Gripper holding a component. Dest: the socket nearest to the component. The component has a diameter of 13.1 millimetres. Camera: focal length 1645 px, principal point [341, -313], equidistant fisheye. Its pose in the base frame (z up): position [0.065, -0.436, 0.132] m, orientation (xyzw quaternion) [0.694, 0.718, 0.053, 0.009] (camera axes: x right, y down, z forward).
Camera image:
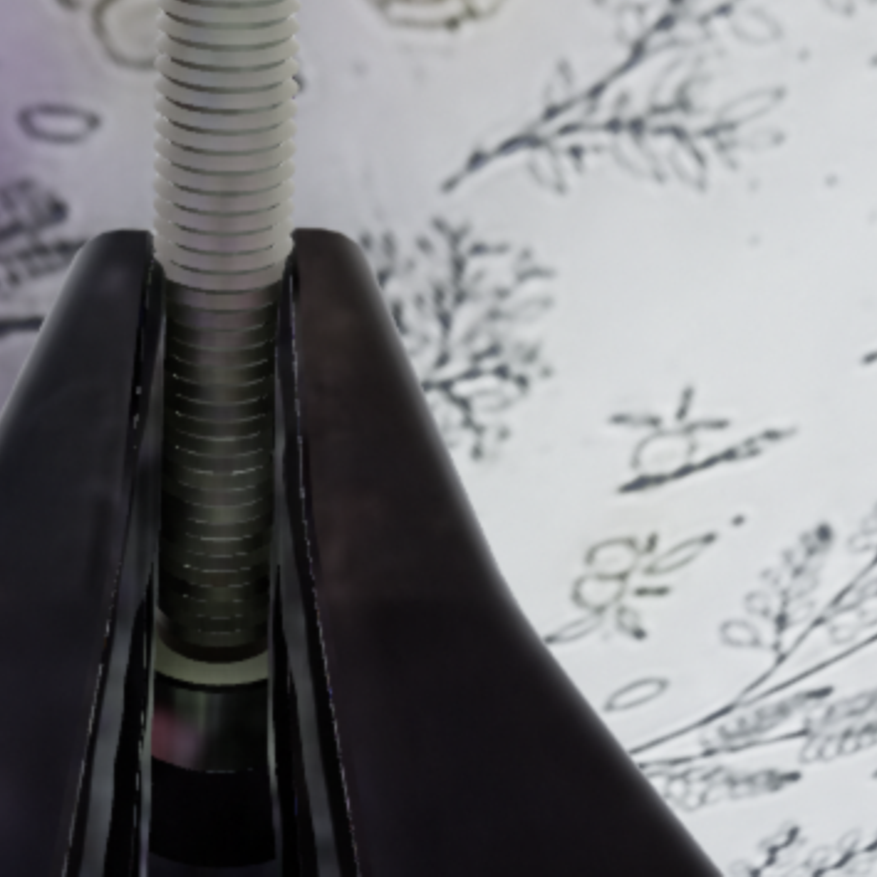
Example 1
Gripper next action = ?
It's lined up and straight, so push it straight in.
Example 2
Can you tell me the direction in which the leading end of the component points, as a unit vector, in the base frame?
[1.00, 0.00, 0.01]
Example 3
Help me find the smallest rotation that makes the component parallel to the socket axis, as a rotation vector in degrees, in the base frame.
[0, 1, 0]
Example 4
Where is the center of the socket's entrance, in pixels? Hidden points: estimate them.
[218, 790]
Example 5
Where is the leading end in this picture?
[217, 716]
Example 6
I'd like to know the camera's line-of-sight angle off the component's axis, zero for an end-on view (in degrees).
50°
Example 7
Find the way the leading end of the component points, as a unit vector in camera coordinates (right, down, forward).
[-0.04, 1.00, 0.08]
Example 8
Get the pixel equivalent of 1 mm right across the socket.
14.6
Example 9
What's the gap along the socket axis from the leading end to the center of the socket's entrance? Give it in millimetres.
6.9 mm
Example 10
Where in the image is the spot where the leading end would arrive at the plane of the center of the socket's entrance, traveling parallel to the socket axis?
[217, 787]
